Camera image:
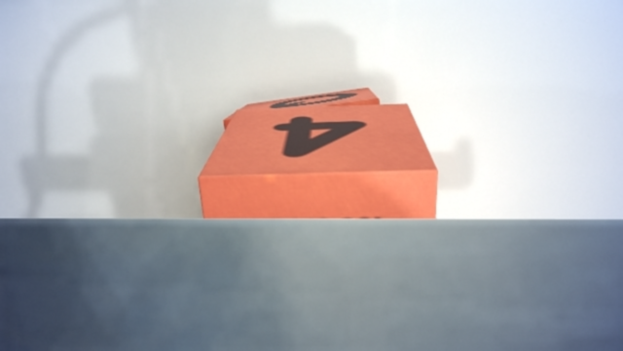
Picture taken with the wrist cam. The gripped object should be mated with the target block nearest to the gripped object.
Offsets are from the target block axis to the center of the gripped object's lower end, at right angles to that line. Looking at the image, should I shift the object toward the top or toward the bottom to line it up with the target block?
Shift it toward the bottom of the image.

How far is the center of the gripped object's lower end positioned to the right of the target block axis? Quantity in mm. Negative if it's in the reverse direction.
4.3

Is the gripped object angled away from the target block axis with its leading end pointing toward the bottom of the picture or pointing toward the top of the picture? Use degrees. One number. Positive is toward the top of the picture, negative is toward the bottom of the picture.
10

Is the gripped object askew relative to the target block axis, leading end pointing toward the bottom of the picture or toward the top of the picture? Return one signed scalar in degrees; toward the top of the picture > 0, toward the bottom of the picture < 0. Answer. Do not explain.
10

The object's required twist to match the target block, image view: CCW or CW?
CCW

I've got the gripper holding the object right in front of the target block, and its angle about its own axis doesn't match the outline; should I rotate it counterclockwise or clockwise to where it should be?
Rotate it 6° counterclockwise.

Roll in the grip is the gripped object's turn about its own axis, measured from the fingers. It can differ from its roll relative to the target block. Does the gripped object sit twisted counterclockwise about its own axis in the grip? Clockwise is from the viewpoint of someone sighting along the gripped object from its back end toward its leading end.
yes

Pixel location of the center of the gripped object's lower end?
(324, 184)

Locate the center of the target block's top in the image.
(311, 184)

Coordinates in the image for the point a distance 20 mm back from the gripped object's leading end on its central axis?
(323, 214)

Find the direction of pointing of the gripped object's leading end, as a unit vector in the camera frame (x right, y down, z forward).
[0.04, -0.39, 0.92]

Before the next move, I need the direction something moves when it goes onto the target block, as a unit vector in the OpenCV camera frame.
[0.04, -0.23, 0.97]

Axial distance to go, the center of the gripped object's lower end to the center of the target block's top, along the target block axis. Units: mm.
Can't tell exactly from nearly end-on: probably 0 to 15 mm. A side view would settle it.

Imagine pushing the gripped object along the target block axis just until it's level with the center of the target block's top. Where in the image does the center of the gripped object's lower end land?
(324, 178)
